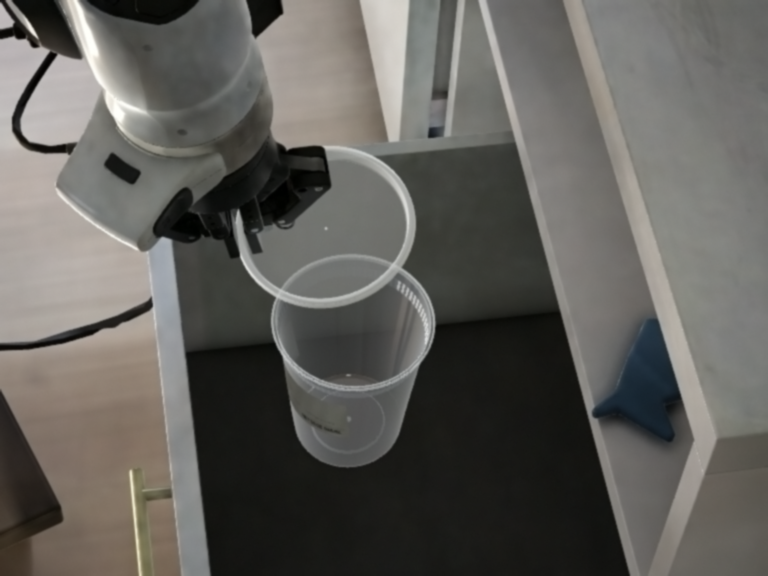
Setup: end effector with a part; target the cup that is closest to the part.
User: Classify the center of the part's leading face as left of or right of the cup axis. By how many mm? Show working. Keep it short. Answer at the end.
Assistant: Bottom at [325, 228], cup at [353, 320]
Gap along the axis ≈ 112.1 mm
Pushed straight on, it lands at [323, 324]
Its miss has a component of 29.4 px left
Scale that way ≈ 1.42 px/mm
Offset = 29.4 / 1.42 = 20.7 mm
=> left, 20.7 mm
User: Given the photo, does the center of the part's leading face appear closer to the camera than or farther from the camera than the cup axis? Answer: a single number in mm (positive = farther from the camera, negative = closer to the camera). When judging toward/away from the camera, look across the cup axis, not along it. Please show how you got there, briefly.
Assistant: Bottom at [325, 228], cup at [353, 320]
Gap along the axis ≈ 112.1 mm
Pushed straight on, it lands at [323, 324]
Its miss has a component of 5.5 px closer to the camera
Scale that way ≈ 1.17 px/mm
Offset = 5.5 / 1.17 = 4.7 mm
=> -4.7
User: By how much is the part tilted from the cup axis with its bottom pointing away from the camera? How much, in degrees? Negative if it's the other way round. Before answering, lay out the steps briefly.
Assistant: If it were straight, the part would be seen about 37° from end-on
It's seen about 27° from end-on
Its top leans 37 - 27 = 10° closer to the camera, so its bottom points farther from the camera
=> 10
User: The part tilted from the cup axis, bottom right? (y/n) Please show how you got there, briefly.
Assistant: Bottom at [325, 228]
10 mm back along its center line: [324, 221]
If it were straight, that would be at [326, 219]
The difference has a component of 1.7 px left
At about 1.54 px/mm, that's 1.7 / 1.54 = 1.1 mm
Its top leans asin(1.1 / 10) = 6° that way, so its bottom points right
=> yes
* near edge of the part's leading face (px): [324, 303]
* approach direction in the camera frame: [-0.04, 0.58, 0.81]
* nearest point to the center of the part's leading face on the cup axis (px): [357, 223]
